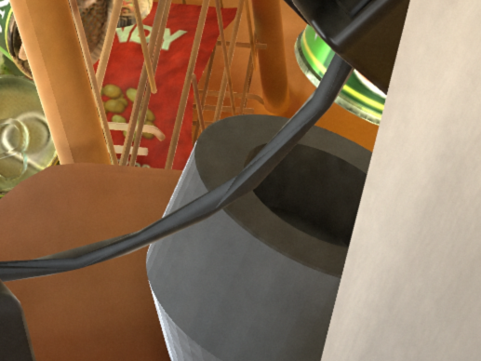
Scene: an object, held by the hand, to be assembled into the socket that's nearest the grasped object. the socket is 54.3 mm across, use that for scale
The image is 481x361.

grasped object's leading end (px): (375, 81)
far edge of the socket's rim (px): (341, 158)
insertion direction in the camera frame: [-0.39, 0.80, 0.47]
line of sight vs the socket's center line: 61.3°
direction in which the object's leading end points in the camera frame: [-0.39, 0.78, 0.48]
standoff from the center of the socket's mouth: 43.7 mm
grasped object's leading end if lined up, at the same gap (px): (380, 80)
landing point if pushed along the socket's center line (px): (318, 195)
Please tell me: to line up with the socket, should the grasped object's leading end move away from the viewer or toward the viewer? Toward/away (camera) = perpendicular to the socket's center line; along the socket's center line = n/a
away
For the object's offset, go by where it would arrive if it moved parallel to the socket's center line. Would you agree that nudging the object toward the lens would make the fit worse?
Yes
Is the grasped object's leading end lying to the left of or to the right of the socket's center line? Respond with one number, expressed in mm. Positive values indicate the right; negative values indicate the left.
-1.4
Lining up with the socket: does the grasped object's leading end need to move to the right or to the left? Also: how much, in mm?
1.4 mm right
